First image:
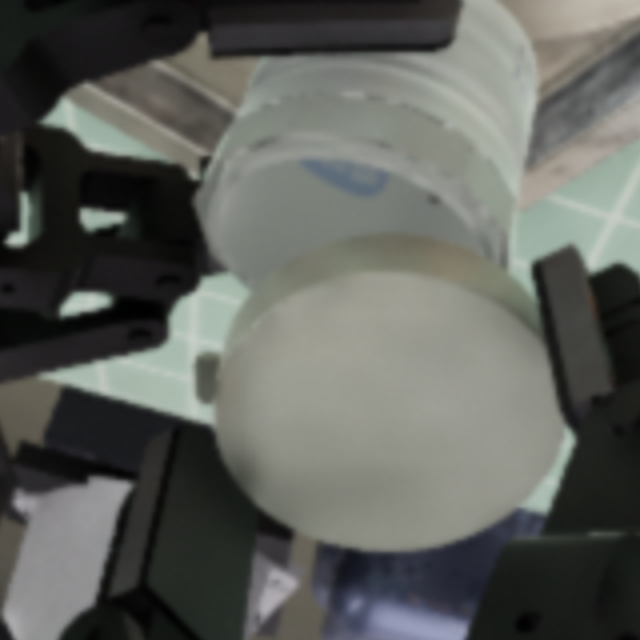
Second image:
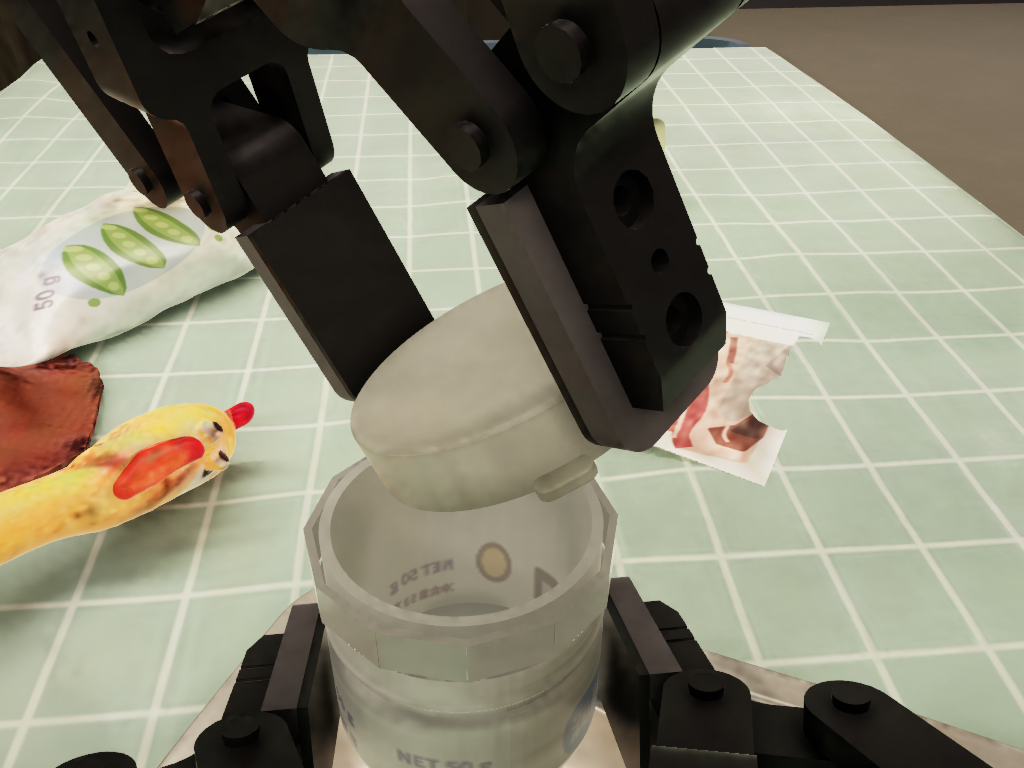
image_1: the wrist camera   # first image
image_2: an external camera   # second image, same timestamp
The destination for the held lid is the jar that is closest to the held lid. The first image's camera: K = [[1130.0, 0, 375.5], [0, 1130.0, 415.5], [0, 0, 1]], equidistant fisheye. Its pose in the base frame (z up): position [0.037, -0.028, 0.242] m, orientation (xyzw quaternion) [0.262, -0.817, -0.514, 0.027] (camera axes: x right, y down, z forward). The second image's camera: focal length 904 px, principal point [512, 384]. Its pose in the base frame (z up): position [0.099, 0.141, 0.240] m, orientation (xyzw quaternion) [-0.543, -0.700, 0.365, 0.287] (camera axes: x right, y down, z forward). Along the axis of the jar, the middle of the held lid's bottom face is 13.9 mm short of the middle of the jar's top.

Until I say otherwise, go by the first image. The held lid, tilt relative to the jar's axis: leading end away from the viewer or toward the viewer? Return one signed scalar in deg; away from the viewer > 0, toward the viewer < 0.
25

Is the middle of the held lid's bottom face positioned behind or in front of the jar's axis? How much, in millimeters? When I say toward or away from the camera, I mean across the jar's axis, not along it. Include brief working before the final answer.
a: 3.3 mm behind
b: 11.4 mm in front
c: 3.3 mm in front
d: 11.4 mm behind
The first image: leading end at [376, 380], jar at [348, 253]
The second image: leading end at [528, 407], jar at [462, 514]
Let g be the gap along the axis, d the offset away from the first image's camera, and s the offset to the right in the first image
s ≈ 9.6 mm
In the first image it looks 17.8 mm out along the axis: 0.81 g + 0.58 d - 0.02 s = 17.8
In the second image it looks 11.3 mm across the axis (right is positive): 1.0 d - 0.01 s = 11.3
Solving: g = 14.1 mm, d = 11.4 mm
Final answer: d

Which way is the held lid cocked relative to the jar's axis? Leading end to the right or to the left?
Left
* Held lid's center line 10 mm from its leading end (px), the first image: [376, 420]
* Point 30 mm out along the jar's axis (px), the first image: [298, 419]
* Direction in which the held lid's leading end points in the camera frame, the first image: [0.00, -0.61, 0.79]
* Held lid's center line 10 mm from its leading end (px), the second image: [502, 357]
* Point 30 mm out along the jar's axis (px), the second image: [457, 358]
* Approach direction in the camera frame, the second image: [-0.01, 0.82, 0.57]
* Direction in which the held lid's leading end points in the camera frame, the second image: [0.43, 0.80, 0.42]
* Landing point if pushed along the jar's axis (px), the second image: [527, 473]
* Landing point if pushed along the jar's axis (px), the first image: [395, 309]

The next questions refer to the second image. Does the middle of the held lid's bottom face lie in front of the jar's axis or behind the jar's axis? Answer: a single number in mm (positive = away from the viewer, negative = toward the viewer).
10.2

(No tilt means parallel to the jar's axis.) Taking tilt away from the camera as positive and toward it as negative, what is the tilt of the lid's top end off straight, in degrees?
+8°

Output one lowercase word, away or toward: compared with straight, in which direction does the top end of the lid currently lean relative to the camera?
away
